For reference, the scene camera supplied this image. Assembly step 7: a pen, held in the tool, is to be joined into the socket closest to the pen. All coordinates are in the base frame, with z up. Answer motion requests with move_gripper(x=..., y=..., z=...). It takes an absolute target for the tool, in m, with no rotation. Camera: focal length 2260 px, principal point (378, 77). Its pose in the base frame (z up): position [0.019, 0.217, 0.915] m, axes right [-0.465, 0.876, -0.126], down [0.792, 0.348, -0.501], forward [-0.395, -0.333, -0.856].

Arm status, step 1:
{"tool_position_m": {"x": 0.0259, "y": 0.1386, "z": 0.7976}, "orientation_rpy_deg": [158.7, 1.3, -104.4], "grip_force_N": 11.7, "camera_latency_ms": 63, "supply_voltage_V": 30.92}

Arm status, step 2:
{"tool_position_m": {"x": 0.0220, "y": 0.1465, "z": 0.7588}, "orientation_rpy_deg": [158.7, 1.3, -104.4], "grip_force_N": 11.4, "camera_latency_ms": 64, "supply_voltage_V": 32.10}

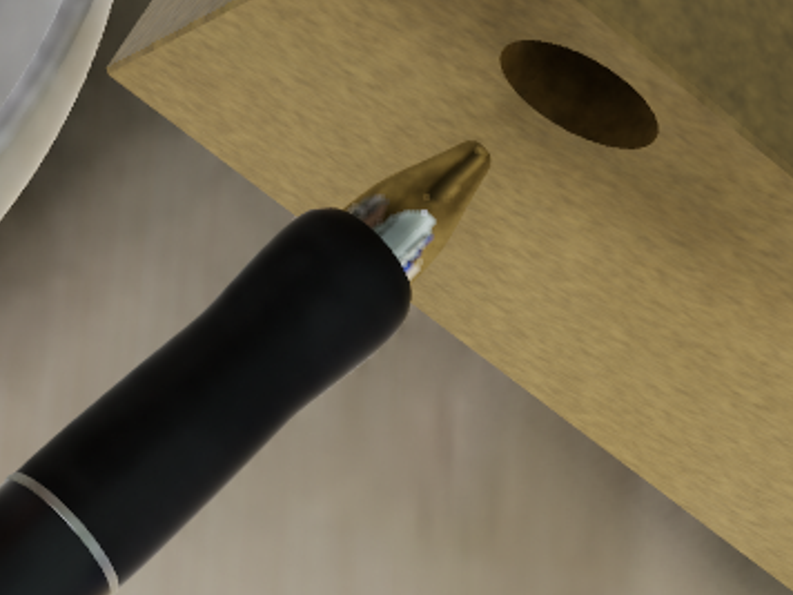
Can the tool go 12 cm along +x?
move_gripper(x=0.1420, y=0.1465, z=0.7588)
